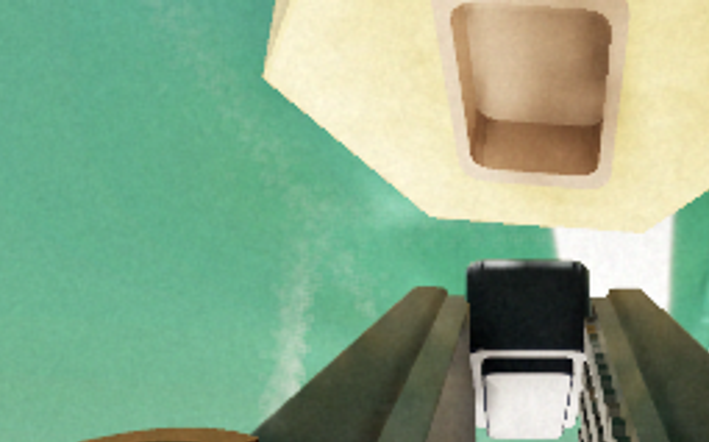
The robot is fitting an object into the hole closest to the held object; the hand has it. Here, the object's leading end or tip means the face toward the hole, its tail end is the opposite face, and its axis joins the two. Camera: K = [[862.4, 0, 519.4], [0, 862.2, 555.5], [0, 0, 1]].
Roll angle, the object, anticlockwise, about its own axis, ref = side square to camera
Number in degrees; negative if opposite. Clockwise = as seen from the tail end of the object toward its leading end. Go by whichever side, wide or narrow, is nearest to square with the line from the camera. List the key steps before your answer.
Across its leading end, its midline runs from (469, 312) to (581, 312)
Square to the camera, that would run from (469, 312) to (582, 311)
So it's rolled about 1° clockwise
Answer: -1
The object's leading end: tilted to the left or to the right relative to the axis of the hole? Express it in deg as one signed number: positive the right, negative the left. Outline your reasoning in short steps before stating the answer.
Leading end at (525, 312)
10 mm back along its center line: (526, 385)
If it were straight, that would be at (517, 386)
The difference has a component of 8.6 px to the right
At about 7.89 px/mm, that's 8.6 / 7.89 = 1.1 mm
Its tail end leans asin(1.1 / 10) = 6° that way, so its leading end points to the left
Answer: -6
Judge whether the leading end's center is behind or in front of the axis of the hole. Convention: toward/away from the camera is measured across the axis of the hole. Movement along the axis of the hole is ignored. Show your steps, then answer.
Leading end at (525, 312), hole at (532, 100)
Gap along the axis ≈ 25.7 mm
Pushed straight in, it lands at (546, 130)
Its miss has a component of 27.6 px away from the viewer
Scale that way ≈ 5.02 px/mm
Offset = 27.6 / 5.02 = 5.5 mm
Answer: behind
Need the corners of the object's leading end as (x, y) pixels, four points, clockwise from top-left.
(464, 257), (591, 257), (574, 355), (473, 354)
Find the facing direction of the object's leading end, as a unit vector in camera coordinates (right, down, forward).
[0.00, -0.98, 0.18]
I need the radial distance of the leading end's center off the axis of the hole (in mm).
5.9 mm
